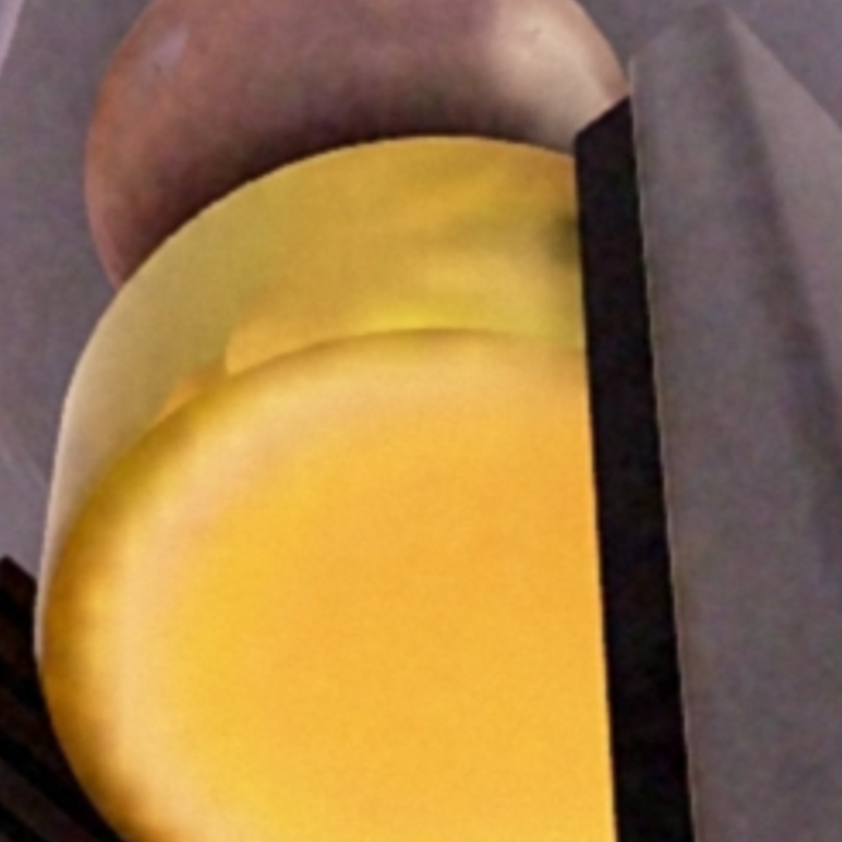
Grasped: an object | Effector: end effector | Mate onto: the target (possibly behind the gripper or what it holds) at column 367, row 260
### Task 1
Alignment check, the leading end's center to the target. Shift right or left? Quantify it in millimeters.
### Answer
2.0 mm left

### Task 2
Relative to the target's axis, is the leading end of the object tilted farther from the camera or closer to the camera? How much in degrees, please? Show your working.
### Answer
If it were straight, the object would be seen about 29° from end-on
It's seen about 35° from end-on
Its rear end leans 35 - 29 = 6° farther from the camera, so its leading end points closer to the camera
=> 6° closer

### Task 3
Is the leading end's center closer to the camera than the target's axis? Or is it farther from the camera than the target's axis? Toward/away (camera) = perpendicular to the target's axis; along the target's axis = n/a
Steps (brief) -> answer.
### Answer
Leading end at (427, 458), target at (367, 260)
Gap along the axis ≈ 5.6 mm
Pushed straight on, it lands at (423, 396)
Its miss has a component of 139.1 px farther from the camera
Scale that way ≈ 20.79 px/mm
Offset = 139.1 / 20.79 = 6.7 mm
=> Farther

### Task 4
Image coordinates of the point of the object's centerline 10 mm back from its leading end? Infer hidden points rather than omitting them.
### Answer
(437, 601)

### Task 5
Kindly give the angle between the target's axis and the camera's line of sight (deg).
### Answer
26

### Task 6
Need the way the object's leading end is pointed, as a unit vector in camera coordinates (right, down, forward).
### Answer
[-0.02, -0.58, 0.82]
